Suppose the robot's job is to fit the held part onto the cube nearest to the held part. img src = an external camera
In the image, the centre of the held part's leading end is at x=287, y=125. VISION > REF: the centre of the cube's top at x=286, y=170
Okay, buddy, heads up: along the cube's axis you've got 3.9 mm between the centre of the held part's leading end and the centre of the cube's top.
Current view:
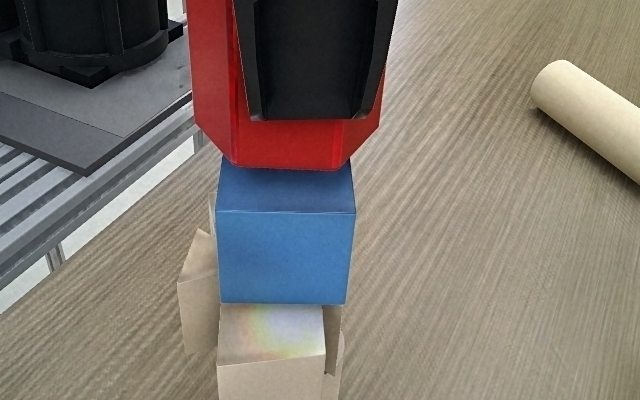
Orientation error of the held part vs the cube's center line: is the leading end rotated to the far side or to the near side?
near side
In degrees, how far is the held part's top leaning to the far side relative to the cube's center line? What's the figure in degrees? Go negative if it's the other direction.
3
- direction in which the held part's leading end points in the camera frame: [-0.05, 0.80, 0.59]
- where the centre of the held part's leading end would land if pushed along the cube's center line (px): x=286, y=138
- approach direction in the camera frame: [-0.06, 0.77, 0.64]
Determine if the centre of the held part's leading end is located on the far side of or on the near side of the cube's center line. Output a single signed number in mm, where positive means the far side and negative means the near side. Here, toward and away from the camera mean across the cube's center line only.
12.8
